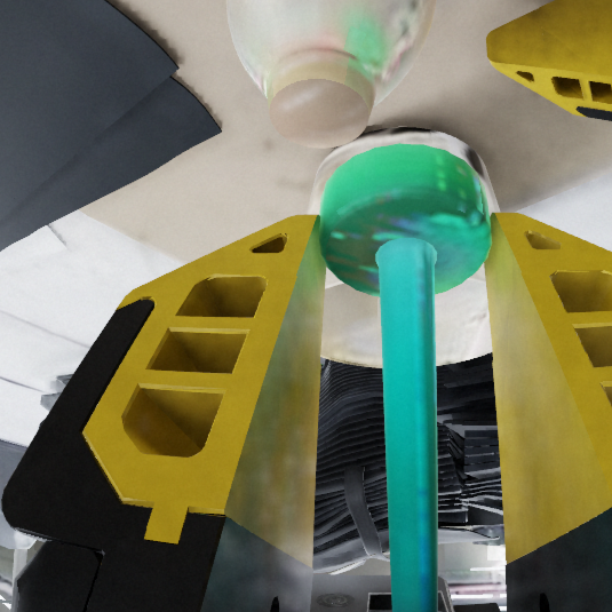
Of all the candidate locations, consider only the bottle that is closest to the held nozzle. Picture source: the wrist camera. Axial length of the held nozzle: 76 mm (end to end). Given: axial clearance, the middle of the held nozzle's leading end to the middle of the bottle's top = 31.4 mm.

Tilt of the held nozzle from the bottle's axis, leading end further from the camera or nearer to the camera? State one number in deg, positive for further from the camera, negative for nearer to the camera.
9
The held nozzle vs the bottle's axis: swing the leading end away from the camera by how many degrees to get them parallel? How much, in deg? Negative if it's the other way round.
-9
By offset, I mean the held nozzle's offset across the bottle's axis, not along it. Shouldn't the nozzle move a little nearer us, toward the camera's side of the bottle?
No
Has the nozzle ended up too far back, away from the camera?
No
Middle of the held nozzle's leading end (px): [403, 204]
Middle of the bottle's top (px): [318, 115]
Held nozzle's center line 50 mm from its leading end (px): [415, 460]
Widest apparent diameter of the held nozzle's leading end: 165 px
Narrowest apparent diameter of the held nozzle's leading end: 115 px
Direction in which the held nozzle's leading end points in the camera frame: [-0.02, -0.76, 0.65]
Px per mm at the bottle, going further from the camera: 2.9
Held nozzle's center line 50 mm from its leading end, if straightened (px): [412, 471]
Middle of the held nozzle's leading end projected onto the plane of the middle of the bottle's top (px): [399, 91]
